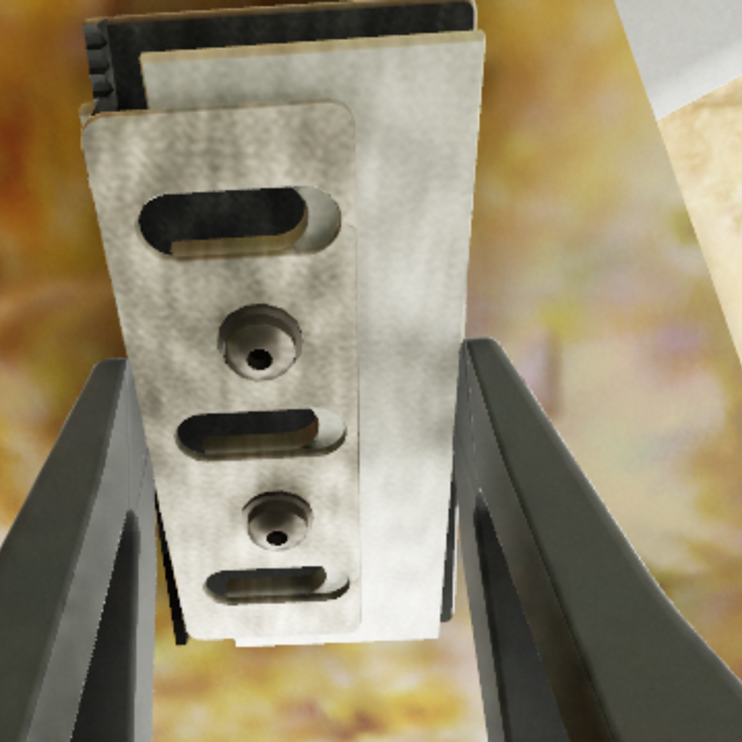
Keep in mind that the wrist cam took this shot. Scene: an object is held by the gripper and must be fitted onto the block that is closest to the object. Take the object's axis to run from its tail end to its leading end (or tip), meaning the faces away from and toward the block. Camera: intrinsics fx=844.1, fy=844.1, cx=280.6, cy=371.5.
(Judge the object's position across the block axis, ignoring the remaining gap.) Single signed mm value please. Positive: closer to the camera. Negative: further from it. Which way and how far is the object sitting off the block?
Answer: 2

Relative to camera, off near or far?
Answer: Near

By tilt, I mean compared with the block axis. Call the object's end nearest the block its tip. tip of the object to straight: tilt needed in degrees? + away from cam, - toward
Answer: +11°

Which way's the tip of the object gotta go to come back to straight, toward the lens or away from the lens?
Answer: Away

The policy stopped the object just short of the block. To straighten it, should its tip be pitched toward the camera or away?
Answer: Its tip should be pitched away from the camera.
